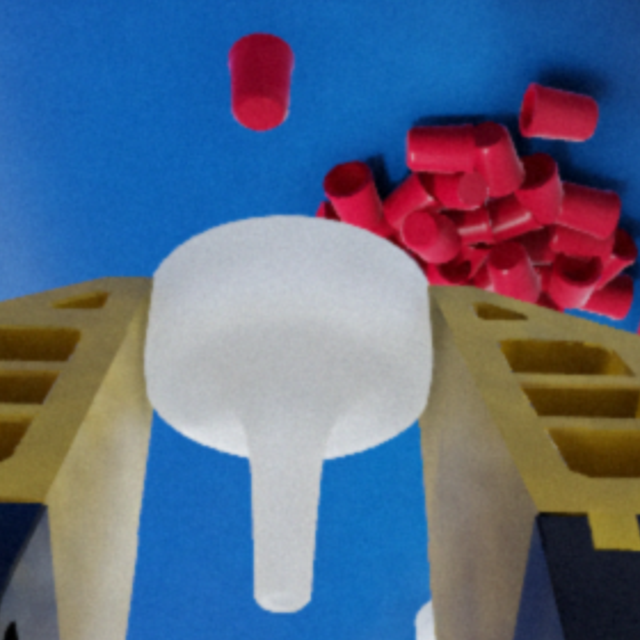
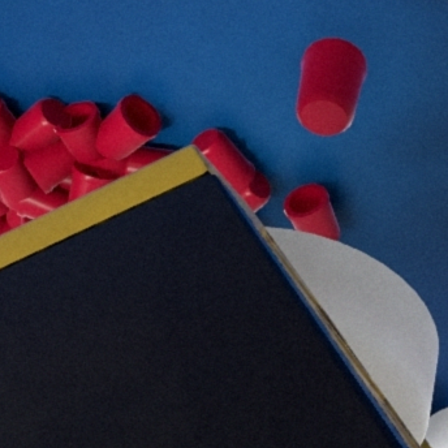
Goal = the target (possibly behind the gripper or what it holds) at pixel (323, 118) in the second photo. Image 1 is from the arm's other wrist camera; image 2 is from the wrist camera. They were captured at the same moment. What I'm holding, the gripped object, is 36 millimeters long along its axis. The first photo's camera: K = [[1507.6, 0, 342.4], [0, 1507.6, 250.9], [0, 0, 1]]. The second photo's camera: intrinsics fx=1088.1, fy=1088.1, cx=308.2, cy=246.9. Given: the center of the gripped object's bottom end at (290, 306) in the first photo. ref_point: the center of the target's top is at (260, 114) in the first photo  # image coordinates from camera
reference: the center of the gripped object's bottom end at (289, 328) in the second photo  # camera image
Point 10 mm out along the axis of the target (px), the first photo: (258, 171)
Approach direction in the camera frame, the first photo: [-0.02, -0.75, 0.66]
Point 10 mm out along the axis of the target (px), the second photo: (312, 175)
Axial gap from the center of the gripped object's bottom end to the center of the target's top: 29.1 mm
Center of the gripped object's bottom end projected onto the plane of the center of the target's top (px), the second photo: (324, 145)
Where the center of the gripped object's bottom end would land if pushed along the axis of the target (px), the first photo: (291, 126)

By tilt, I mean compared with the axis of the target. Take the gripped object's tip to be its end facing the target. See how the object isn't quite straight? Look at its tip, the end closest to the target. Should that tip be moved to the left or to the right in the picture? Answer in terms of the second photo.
Left

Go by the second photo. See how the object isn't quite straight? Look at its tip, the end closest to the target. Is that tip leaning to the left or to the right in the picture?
Right

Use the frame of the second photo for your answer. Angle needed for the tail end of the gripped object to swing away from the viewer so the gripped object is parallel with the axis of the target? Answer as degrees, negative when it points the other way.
-1

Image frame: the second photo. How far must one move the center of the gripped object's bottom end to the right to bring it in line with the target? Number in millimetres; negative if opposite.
-0.7

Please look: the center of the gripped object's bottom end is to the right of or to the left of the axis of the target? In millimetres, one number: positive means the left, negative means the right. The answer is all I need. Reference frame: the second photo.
-0.7

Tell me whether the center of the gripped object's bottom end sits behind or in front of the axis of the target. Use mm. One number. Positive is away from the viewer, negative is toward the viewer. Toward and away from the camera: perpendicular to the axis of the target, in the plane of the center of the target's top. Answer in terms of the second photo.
4.4

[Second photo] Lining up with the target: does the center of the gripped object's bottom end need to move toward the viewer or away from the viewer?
Toward

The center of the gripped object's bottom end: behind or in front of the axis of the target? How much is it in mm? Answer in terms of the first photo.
Behind, 2.0 mm

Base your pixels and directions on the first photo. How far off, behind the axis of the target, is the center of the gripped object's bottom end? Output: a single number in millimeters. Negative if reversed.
2.0

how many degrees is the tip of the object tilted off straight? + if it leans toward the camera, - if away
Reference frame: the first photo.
+3°
